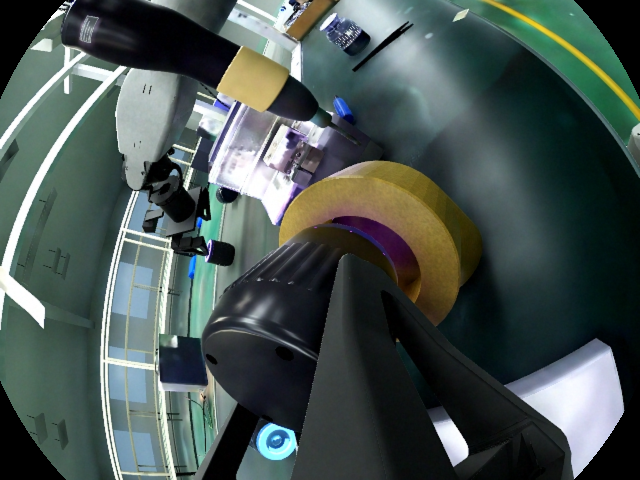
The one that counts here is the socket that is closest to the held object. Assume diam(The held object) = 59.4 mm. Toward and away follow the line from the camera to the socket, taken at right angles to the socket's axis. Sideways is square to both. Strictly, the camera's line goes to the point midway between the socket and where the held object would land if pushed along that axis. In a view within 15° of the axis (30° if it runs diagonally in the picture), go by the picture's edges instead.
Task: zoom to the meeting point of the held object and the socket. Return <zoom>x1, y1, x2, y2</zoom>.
<zoom>210, 140, 520, 450</zoom>
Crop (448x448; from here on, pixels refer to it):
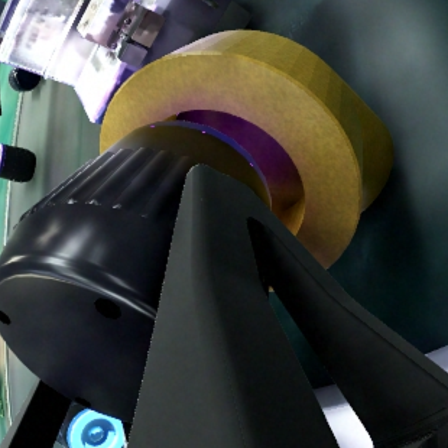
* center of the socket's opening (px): (214, 195)
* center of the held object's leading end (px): (182, 203)
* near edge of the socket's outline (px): (262, 129)
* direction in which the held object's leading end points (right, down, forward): [0.31, -0.35, 0.89]
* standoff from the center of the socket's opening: 7.7 mm
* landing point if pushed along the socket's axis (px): (192, 191)
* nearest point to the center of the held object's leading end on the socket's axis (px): (205, 208)
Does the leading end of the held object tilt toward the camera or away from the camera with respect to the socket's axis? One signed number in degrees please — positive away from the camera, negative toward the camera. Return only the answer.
12
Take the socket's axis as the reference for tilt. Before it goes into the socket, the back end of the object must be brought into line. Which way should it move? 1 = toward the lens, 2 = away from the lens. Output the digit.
2
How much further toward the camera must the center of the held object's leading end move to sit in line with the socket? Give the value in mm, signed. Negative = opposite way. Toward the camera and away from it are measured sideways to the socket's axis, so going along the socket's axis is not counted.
4.5
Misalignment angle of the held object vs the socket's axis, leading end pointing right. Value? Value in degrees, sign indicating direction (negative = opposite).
-6
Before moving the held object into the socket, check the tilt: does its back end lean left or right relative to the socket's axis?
right
